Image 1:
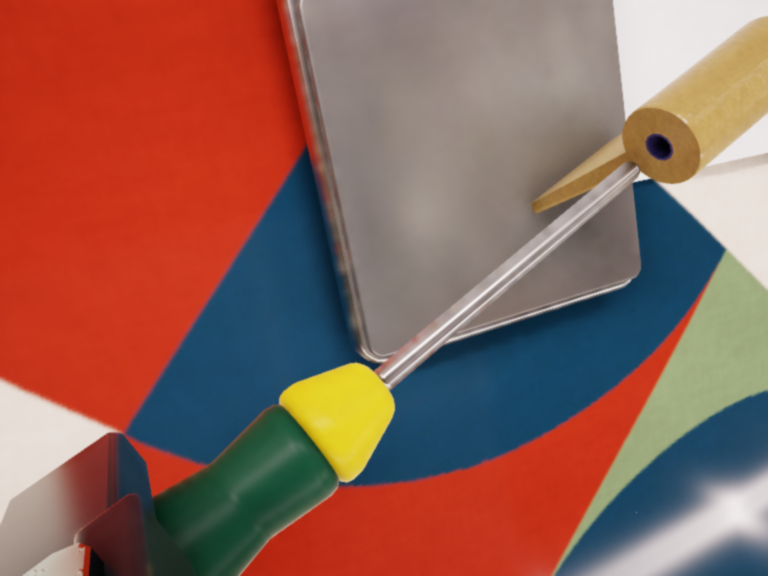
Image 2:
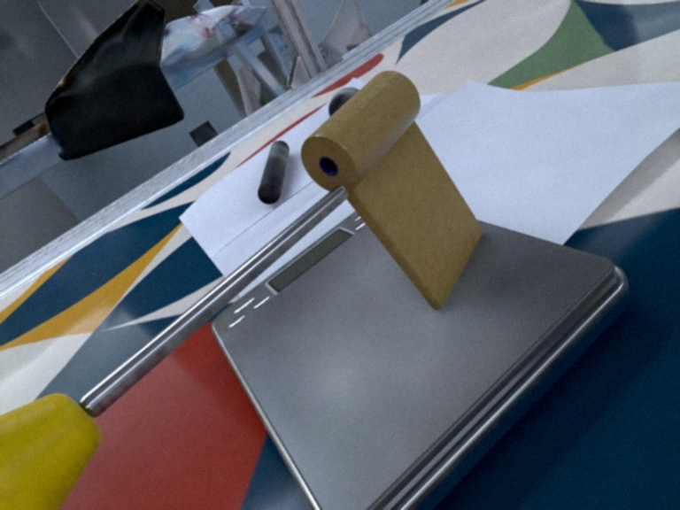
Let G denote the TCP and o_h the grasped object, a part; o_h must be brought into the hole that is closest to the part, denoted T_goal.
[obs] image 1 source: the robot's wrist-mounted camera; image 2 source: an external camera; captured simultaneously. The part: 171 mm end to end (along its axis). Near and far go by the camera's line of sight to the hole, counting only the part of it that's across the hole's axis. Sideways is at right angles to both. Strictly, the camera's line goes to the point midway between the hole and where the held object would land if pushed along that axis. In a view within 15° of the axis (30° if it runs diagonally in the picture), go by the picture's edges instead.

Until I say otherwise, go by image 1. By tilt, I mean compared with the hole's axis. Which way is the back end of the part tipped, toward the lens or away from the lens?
Toward the lens
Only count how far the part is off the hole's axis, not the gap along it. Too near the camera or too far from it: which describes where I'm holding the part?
Too far from it.
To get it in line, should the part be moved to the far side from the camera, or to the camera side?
To the camera side, 7 mm.
